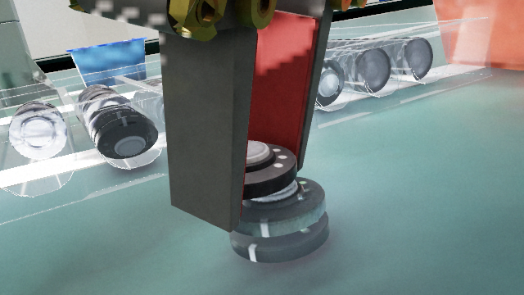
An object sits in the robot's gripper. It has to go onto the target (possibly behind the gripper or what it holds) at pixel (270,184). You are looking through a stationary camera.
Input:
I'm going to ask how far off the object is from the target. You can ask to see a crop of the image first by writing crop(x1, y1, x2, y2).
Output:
crop(170, 80, 330, 240)
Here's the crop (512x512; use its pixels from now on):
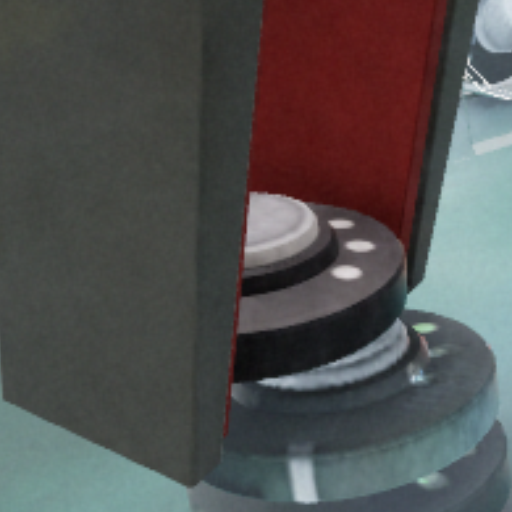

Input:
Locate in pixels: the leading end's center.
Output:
[240, 303]

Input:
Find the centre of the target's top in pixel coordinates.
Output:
[322, 334]

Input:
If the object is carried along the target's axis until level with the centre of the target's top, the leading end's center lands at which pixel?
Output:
[246, 338]

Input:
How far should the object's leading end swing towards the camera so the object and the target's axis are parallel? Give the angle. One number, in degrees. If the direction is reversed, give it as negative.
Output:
+4

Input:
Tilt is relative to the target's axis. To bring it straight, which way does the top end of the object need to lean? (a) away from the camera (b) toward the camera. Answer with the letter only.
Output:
a

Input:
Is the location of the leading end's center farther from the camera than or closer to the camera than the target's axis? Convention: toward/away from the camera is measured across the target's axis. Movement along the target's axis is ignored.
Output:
farther

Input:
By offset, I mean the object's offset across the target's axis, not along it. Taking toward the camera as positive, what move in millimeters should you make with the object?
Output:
2.4 mm

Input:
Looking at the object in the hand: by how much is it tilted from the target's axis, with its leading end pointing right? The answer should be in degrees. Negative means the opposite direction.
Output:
-4

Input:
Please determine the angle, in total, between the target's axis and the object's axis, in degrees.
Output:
5 degrees
